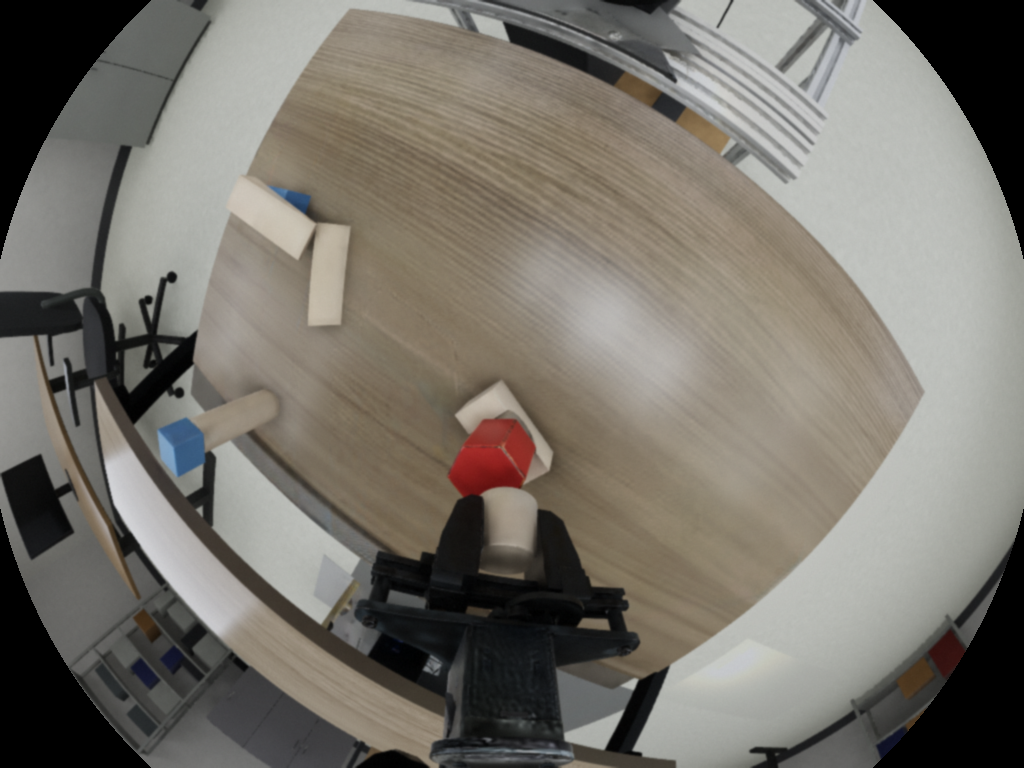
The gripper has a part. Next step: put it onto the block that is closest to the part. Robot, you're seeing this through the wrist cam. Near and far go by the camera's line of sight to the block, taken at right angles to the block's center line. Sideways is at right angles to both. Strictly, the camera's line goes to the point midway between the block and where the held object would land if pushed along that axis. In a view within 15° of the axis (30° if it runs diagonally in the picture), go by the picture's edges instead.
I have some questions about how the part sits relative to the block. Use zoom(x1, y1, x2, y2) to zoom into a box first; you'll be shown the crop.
zoom(460, 410, 670, 620)
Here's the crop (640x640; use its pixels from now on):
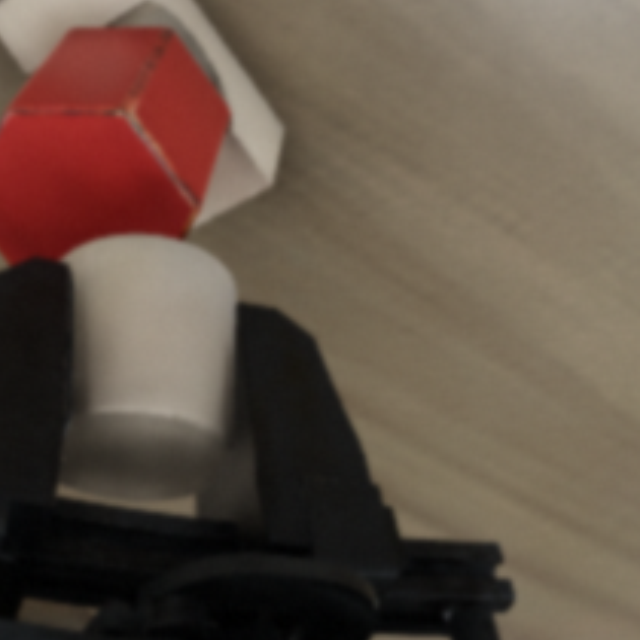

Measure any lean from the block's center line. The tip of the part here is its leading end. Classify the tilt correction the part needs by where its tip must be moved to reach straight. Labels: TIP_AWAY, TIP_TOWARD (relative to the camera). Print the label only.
TIP_AWAY

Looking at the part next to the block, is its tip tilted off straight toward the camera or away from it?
Its tip is tilted off toward the camera.

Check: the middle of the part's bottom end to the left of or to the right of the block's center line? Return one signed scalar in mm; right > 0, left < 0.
15

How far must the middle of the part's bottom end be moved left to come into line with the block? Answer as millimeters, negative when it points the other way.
15

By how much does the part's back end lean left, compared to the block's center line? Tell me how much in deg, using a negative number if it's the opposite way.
-14.4

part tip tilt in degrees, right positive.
-14.4
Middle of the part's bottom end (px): [143, 289]
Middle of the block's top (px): [75, 208]
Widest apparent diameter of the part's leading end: 185 px
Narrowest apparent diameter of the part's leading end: 108 px
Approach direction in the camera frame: [0.19, -0.25, 0.95]
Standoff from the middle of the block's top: 15 mm
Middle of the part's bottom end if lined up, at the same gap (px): [51, 254]
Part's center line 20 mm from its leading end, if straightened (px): [115, 364]
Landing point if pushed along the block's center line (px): [161, 240]
